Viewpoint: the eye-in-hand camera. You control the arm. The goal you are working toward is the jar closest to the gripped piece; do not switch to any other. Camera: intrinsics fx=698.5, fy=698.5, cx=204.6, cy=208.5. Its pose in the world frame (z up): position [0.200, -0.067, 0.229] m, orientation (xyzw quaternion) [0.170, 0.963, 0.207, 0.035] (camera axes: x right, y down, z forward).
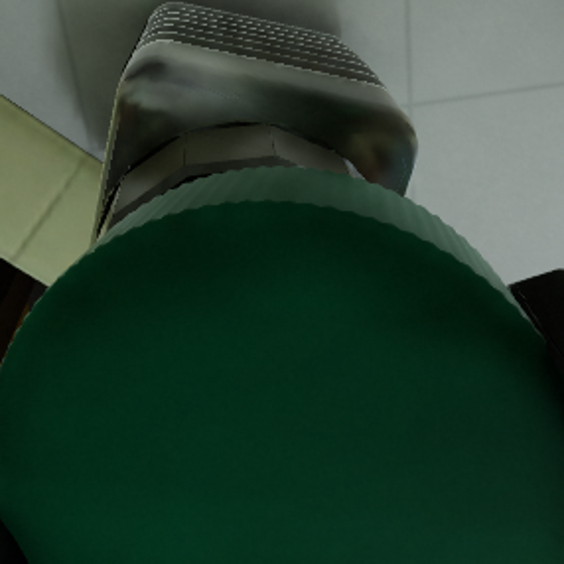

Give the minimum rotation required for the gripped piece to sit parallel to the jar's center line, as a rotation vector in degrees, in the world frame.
[-15, -4, 0]

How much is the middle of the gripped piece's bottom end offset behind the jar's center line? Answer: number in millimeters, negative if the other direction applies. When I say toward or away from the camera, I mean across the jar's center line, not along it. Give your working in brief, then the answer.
Leading end at (279, 408), jar at (245, 308)
Gap along the axis ≈ 35.0 mm
Pushed straight on, it lands at (260, 279)
Its miss has a component of 27.4 px toward the viewer
Scale that way ≈ 4.69 px/mm
Offset = 27.4 / 4.69 = 5.8 mm
Answer: -5.8

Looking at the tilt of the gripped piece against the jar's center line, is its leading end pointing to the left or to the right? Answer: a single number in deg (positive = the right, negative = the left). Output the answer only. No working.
7

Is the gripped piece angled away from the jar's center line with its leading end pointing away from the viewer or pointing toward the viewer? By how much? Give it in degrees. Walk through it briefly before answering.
If it were straight, the gripped piece would be seen about 40° from end-on
It's seen about 27° from end-on
Its tail end leans 40 - 27 = 13° toward the viewer, so its leading end points away from the viewer
Answer: 13° away

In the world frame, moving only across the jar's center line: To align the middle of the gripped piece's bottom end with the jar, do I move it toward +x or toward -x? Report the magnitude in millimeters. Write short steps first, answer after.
Move to the right ≈ -3.3 mm, along [-0.98, 0.21, 0.00]
Move away from the viewer ≈ 5.8 mm, along [0.21, 0.98, 0.00]
x: -3.3 × -0.98 + 5.8 × 0.21 = 4.5 mm
Answer: 4.5 mm +x

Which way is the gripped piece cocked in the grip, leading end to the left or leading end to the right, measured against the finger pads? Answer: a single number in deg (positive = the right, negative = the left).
0

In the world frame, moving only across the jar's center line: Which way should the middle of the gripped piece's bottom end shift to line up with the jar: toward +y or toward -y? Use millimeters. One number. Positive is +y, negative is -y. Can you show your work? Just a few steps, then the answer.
Move to the right ≈ -3.3 mm, along [-0.98, 0.21, 0.00]
Move away from the viewer ≈ 5.8 mm, along [0.21, 0.98, 0.00]
y: -3.3 × 0.21 + 5.8 × 0.98 = 5.0 mm
Answer: 5.0

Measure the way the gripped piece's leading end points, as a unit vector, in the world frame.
[-0.07, 0.26, -0.96]

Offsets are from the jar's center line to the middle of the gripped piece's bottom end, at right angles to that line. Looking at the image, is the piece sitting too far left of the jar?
No

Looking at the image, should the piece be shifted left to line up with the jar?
Yes

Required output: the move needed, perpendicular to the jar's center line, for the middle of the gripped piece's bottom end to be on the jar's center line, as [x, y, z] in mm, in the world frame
[4.5, 5.0, 0.0]

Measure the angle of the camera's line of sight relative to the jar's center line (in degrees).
32

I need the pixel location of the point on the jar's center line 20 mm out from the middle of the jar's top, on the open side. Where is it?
(252, 376)

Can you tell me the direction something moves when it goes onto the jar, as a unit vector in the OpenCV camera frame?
[0.00, -0.41, 0.91]

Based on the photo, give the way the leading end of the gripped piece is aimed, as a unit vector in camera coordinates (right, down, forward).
[0.15, -0.20, 0.97]

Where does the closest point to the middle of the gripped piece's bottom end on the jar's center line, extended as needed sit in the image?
(259, 443)

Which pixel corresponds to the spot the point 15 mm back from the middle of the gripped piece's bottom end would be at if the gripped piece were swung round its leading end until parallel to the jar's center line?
(292, 494)
